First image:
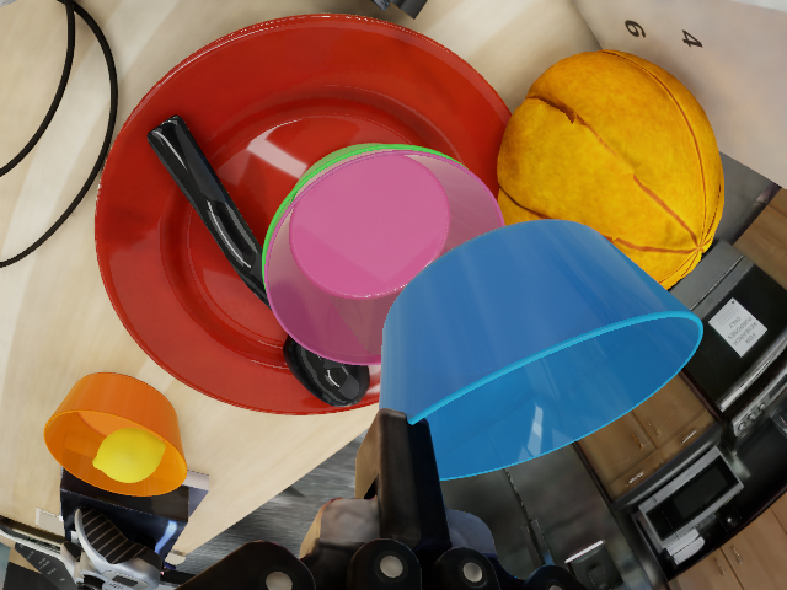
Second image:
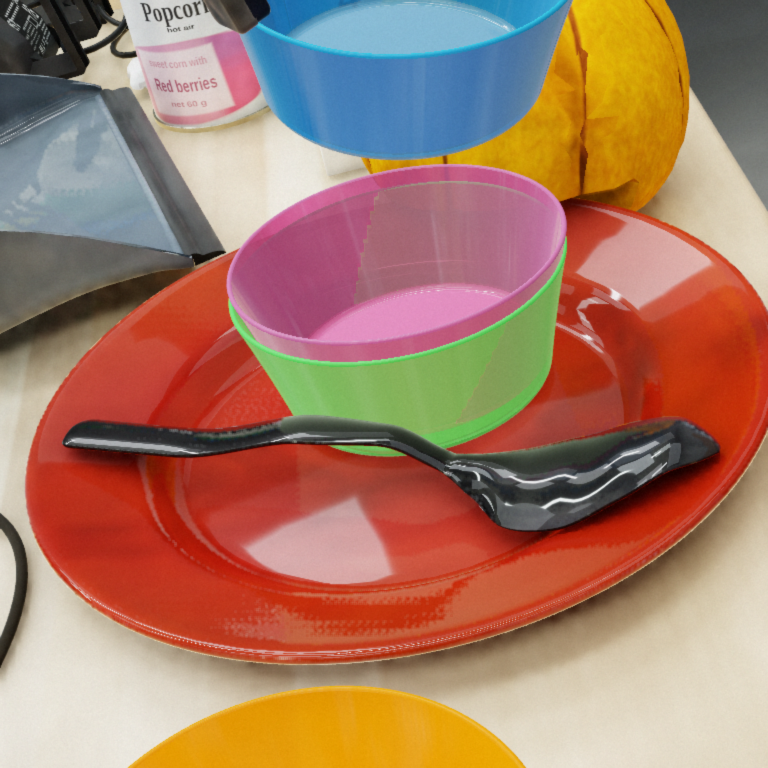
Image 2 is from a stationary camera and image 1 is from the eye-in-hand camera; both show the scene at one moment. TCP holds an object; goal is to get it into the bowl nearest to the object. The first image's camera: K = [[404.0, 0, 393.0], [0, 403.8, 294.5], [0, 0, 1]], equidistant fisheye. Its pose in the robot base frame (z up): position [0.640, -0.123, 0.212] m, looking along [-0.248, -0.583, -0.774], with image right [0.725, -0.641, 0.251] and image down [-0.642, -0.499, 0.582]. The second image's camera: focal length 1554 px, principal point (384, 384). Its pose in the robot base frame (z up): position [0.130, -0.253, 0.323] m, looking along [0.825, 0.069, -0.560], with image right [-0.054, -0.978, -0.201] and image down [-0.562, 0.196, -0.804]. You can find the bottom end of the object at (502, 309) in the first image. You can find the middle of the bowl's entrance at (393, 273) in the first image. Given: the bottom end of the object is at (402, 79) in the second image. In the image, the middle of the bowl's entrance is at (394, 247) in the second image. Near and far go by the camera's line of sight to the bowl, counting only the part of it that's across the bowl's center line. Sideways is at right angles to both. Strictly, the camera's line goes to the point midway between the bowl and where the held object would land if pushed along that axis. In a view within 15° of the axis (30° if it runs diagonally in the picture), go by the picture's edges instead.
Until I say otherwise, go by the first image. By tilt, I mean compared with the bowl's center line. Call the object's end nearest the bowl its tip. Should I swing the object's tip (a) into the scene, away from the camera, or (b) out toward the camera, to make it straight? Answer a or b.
a

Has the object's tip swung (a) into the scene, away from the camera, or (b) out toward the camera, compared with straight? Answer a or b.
b

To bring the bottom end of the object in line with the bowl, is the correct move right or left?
Left

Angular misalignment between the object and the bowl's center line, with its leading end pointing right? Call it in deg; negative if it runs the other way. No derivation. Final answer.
9

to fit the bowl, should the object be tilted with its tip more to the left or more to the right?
left
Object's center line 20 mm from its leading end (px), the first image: (521, 352)
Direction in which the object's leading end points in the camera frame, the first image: [-0.21, -0.77, 0.61]
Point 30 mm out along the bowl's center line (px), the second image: (377, 171)
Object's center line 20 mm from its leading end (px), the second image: (401, 29)
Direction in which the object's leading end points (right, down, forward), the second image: [0.03, 0.70, 0.71]
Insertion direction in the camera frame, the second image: [0.20, 0.80, 0.56]
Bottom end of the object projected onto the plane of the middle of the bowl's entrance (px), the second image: (428, 199)
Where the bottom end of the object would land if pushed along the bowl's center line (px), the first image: (457, 248)
